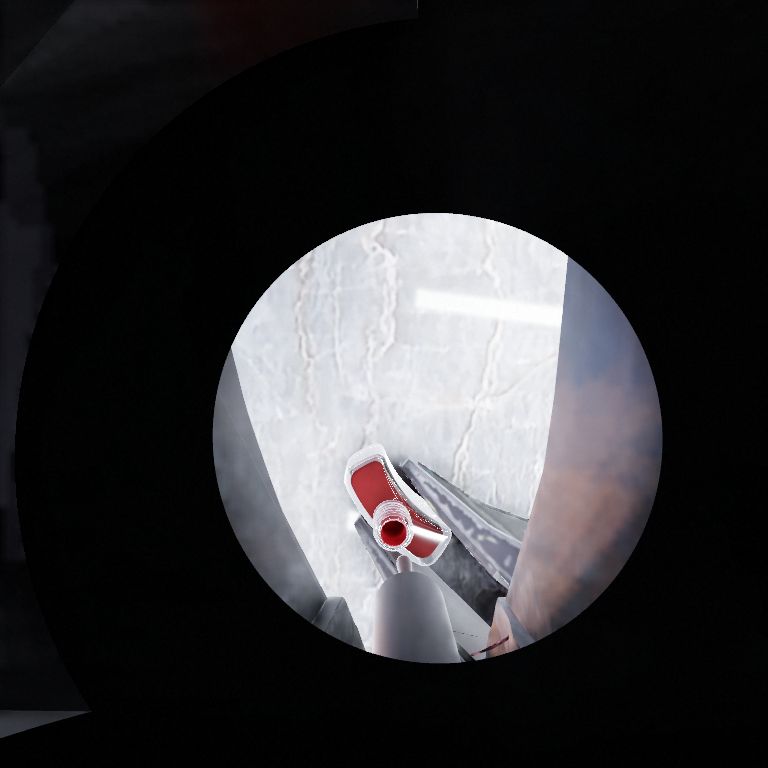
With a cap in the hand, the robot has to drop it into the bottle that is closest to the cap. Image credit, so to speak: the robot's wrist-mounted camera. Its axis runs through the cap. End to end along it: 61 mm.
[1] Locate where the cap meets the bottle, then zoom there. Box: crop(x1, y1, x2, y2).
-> crop(330, 470, 480, 620)
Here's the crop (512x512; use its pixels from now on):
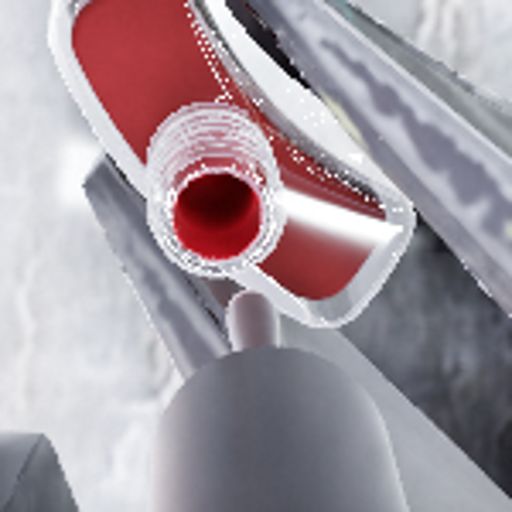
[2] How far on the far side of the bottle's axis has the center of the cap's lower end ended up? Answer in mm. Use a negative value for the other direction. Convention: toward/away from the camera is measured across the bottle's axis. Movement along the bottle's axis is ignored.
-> 3.0
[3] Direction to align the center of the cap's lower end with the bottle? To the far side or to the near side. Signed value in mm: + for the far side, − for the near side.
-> -3.0
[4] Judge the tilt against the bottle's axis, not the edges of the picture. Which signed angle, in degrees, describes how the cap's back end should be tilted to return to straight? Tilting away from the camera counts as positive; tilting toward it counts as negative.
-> +2°
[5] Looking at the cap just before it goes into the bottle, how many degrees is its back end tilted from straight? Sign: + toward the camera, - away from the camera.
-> +2°
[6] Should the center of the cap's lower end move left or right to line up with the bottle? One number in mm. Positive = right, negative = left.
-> -2.2
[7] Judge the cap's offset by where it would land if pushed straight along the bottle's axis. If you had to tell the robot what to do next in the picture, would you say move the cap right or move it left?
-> I'd say move it left.
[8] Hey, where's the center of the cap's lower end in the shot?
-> (251, 309)
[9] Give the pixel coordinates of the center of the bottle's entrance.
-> (217, 216)
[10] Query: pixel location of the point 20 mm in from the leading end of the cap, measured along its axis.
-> (264, 427)
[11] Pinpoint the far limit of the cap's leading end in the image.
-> (253, 334)
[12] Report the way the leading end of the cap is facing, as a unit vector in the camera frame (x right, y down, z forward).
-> [0.00, -0.02, 1.00]
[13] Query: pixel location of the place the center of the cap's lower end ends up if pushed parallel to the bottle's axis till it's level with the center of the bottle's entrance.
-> (245, 248)
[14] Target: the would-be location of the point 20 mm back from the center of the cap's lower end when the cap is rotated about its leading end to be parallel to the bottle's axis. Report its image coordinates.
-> (263, 436)
